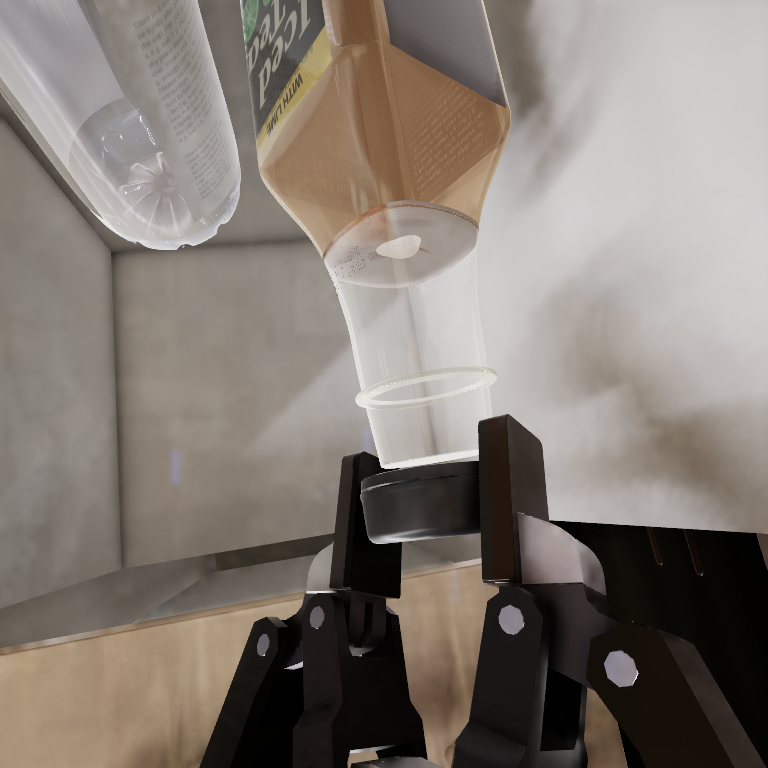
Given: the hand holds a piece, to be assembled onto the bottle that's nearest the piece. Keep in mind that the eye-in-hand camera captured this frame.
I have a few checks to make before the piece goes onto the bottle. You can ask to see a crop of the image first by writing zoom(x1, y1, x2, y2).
zoom(320, 390, 550, 620)
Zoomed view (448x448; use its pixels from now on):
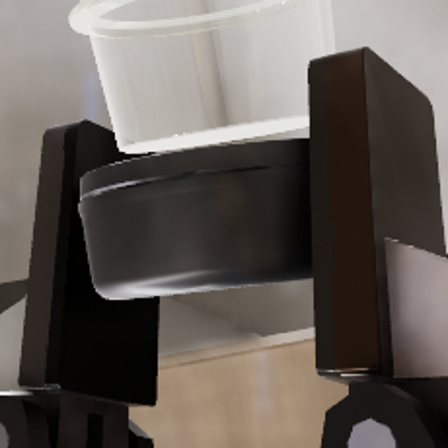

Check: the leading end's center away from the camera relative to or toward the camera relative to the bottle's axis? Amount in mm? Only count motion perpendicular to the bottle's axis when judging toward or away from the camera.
Can't tell exactly from this view: probably between 8 mm toward and 11 mm away. I'd look again from closer, or from another side.

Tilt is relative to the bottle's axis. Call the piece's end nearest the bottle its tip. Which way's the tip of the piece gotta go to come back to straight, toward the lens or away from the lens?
Toward

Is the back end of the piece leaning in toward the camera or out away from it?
toward

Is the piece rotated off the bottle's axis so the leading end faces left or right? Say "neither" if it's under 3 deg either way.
neither

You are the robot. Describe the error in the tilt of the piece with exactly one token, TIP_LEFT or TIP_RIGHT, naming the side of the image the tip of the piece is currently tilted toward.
TIP_RIGHT

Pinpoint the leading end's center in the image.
(221, 163)

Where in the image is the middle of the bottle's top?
(230, 136)

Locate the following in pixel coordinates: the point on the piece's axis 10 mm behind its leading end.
(231, 237)

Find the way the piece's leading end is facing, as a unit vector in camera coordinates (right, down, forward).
[-0.10, -0.95, 0.30]

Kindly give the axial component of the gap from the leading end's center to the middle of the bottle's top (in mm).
3

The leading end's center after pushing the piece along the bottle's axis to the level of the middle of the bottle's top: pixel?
(217, 139)

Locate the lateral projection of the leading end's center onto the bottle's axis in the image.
(234, 161)
